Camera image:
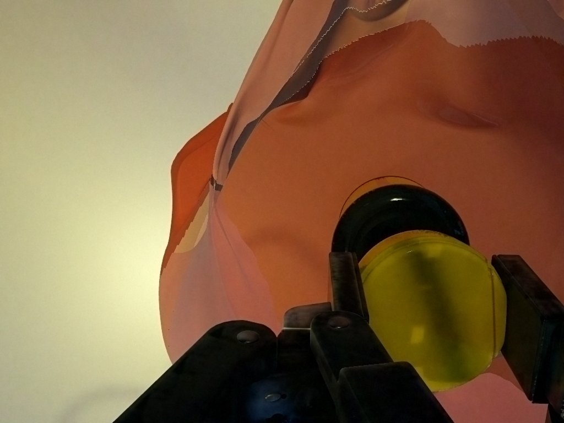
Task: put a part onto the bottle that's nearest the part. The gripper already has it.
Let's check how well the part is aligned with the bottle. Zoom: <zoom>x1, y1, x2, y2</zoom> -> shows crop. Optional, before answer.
<zoom>270, 150, 530, 410</zoom>
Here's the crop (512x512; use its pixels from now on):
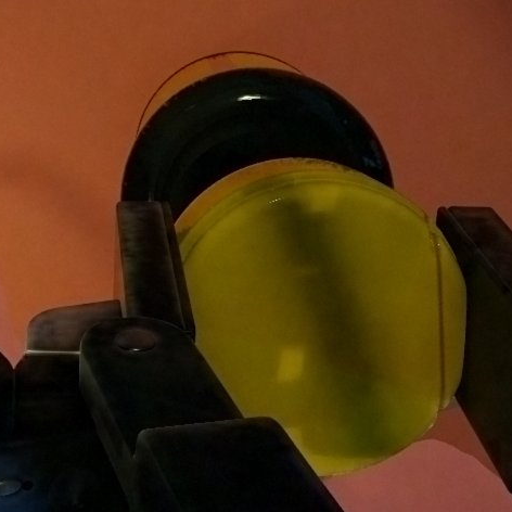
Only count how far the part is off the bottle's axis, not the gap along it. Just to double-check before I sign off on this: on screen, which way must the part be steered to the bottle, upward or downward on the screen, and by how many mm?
Upward, 4.4 mm
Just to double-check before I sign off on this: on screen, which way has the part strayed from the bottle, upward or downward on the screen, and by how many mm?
Downward, 4.4 mm
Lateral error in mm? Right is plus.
2.1 mm
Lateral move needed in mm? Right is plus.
-2.1 mm
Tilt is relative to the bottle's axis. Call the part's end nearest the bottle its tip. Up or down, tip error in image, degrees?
Up 2.3°
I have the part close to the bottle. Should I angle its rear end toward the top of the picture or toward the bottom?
Top
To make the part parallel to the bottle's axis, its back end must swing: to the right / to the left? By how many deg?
left, 6.4 deg
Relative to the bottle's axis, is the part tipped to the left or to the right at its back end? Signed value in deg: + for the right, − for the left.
6.4
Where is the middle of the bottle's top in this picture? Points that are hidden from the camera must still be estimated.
(266, 231)
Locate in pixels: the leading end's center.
(293, 296)
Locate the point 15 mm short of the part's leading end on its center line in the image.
(317, 329)
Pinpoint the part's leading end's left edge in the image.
(152, 296)
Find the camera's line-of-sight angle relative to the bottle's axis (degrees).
11.5 deg
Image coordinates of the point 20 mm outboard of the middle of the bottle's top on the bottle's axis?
(276, 257)
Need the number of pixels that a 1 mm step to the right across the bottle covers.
6.3
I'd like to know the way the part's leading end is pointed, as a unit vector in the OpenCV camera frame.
[0.02, -0.14, 0.99]
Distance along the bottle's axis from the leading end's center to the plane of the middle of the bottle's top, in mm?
Can't tell exactly from nearly end-on: about 8 to 28 mm. A side view would help.
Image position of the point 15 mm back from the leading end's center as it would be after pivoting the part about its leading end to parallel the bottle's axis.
(304, 324)
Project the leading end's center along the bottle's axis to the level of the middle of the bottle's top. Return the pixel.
(279, 258)
